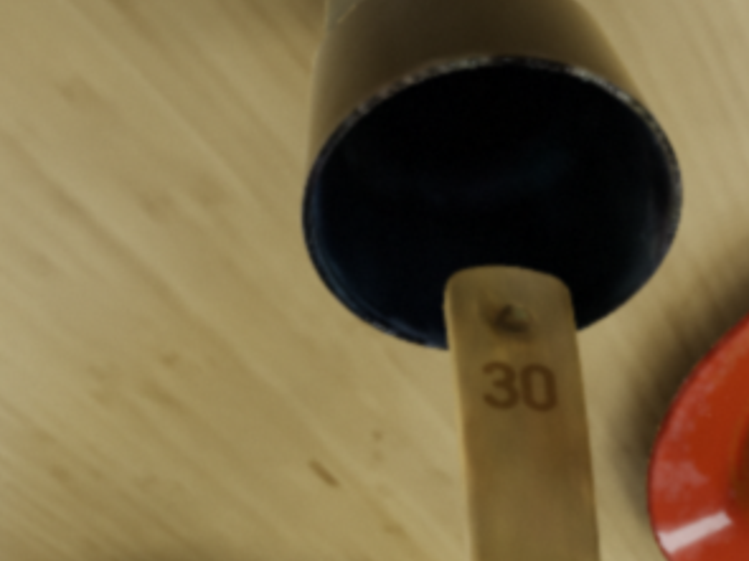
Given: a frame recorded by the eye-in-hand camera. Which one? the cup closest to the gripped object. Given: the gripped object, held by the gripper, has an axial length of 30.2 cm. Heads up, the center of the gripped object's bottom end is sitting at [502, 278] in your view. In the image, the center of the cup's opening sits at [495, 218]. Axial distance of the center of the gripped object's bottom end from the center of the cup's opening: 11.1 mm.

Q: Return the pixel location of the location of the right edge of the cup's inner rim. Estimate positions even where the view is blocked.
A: [674, 188]

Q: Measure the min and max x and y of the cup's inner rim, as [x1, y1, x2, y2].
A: [311, 66, 674, 347]

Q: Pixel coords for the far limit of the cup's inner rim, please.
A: [523, 344]

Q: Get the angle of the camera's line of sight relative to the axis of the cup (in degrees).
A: 37.7 deg

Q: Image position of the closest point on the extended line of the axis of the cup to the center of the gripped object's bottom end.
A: [503, 251]

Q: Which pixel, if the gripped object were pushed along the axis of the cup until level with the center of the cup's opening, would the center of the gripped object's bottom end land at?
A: [495, 245]

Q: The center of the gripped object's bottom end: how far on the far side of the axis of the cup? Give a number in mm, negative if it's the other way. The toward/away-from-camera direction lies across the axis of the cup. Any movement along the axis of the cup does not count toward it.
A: +6.9

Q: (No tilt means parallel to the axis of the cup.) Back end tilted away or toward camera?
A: away

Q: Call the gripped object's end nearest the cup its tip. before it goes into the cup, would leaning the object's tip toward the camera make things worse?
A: yes
